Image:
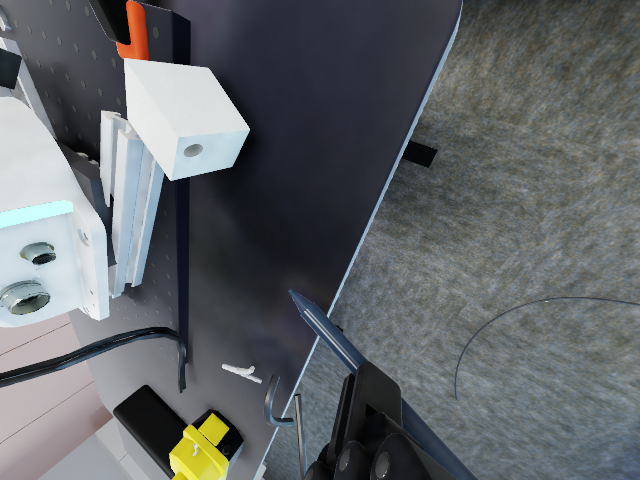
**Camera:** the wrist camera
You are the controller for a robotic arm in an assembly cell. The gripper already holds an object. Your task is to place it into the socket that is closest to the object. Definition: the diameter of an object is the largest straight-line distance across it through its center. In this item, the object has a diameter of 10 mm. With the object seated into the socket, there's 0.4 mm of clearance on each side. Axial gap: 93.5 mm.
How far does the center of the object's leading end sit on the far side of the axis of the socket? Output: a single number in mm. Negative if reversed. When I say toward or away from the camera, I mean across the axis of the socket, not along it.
0.4
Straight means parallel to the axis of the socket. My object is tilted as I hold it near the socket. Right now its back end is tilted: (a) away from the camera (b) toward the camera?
b
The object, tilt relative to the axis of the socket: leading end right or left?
Left
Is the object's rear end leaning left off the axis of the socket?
No
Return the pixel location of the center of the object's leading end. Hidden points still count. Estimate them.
(289, 289)
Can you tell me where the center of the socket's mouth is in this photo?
(193, 150)
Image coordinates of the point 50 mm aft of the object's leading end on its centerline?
(354, 360)
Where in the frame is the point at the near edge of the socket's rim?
(190, 145)
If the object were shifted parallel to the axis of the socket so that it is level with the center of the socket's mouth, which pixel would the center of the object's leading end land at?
(194, 150)
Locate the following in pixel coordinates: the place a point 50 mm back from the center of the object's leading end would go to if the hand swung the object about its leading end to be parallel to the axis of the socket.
(339, 361)
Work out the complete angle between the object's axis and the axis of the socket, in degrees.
20 degrees
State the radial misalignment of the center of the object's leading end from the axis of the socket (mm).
0.5 mm
